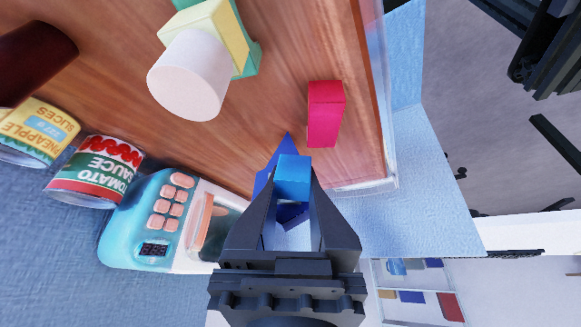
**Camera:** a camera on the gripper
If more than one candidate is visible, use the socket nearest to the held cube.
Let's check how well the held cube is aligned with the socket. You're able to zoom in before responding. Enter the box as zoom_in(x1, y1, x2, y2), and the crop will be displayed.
zoom_in(260, 120, 370, 230)
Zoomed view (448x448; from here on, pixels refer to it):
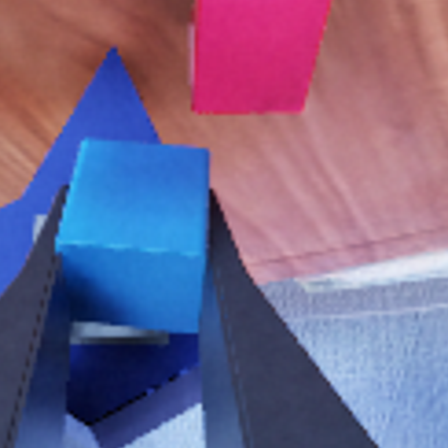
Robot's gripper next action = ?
Swing the held cube's tail end 5° to the left and 9° toward the viewer, pivoting on its leading end. Turn it 5° anticlockwise, as seen from its tail end. Move the held cube 10 mm to the left and 6 mm away from the viewer. Then slide it straight in.
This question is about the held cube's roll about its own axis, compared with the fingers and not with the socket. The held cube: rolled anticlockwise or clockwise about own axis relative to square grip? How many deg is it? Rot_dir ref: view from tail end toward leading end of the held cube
6° clockwise
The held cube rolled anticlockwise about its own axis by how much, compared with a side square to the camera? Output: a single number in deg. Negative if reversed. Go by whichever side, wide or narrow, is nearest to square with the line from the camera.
-7
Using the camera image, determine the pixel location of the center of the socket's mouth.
(98, 276)
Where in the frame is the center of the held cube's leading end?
(139, 274)
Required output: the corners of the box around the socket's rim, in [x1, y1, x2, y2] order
[29, 221, 161, 336]
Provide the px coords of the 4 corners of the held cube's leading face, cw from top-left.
(87, 221), (206, 231), (198, 335), (66, 321)
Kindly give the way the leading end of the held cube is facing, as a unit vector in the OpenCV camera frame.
[0.02, 0.68, 0.73]
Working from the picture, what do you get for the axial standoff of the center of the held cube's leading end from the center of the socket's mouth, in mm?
9
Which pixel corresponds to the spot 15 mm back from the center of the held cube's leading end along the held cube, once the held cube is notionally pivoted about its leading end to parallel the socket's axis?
(134, 244)
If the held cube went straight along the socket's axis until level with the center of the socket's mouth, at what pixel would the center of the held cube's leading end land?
(142, 290)
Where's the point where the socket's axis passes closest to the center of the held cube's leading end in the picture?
(93, 260)
